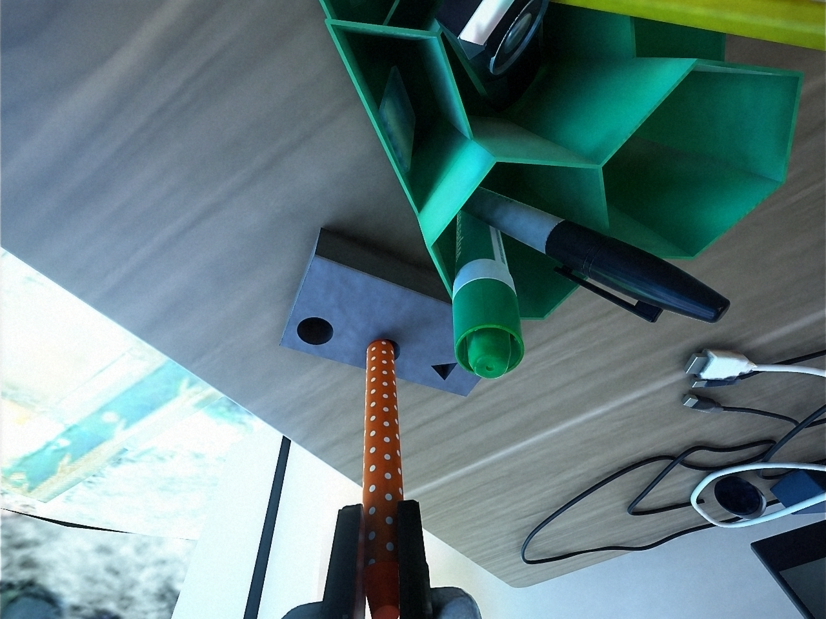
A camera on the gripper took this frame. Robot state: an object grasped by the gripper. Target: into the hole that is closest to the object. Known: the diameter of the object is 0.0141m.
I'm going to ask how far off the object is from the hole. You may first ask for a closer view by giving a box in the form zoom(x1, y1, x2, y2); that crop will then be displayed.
zoom(330, 310, 450, 430)
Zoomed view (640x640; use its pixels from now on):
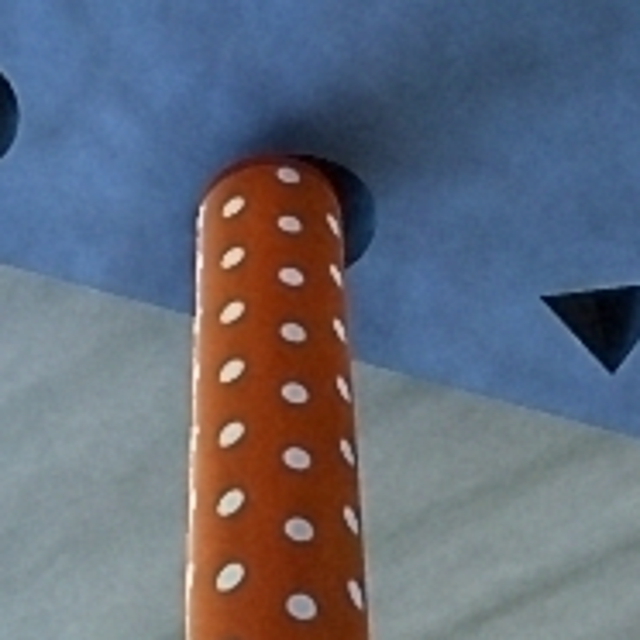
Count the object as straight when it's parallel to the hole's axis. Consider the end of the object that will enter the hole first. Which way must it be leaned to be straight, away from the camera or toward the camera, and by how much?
Toward the camera, 3.6°
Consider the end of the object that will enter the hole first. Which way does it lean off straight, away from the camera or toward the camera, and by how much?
Away from the camera, 3.6°
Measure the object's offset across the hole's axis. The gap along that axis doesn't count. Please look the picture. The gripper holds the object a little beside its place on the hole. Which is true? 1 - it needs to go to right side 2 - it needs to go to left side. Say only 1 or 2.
1
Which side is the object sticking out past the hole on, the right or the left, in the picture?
left
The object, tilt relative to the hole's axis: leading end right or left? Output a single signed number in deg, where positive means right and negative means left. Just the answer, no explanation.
1.2
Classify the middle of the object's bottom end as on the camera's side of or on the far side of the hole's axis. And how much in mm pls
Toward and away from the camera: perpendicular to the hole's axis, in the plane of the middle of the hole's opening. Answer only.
Camera's side, 5.0 mm
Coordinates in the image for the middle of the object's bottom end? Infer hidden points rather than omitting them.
[269, 207]
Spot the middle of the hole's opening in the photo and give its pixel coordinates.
[289, 222]
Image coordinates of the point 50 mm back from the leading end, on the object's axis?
[276, 597]
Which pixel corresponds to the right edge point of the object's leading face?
[339, 203]
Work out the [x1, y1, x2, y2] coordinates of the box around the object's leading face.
[200, 151, 338, 261]
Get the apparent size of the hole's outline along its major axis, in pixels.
177 px
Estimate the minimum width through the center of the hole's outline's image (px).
132 px
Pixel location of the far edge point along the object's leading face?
[273, 261]
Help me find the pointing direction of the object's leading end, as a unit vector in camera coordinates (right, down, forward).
[-0.08, -0.53, 0.85]
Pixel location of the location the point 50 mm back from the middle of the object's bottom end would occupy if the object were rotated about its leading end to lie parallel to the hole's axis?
[291, 622]
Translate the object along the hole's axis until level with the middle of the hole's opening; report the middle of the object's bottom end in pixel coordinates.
[268, 186]
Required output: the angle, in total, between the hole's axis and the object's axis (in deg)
3.8°
